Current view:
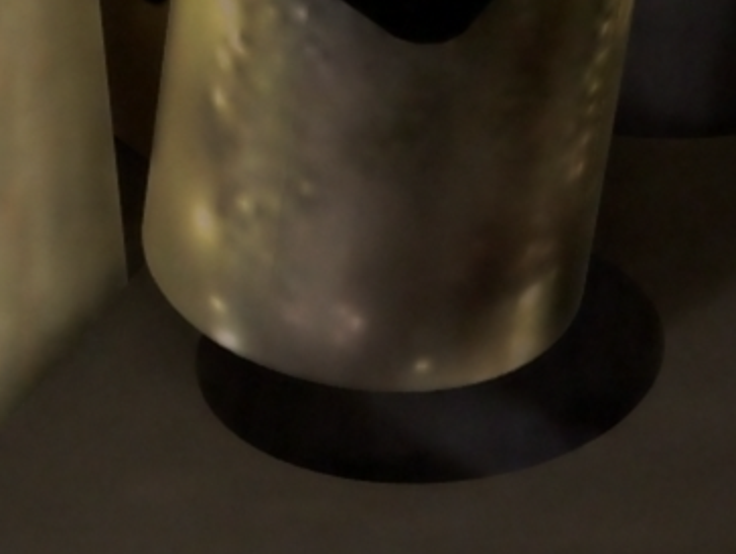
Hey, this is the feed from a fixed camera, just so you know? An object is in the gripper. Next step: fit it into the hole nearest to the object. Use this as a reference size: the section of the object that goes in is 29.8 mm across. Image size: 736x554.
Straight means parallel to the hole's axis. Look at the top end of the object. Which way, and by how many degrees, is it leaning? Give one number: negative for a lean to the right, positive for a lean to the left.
-10°
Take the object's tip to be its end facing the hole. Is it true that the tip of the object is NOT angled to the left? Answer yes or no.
no
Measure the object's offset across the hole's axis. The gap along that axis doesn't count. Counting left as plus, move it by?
-4.1 mm
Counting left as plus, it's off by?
4.1 mm
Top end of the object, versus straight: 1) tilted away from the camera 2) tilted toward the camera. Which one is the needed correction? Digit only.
1
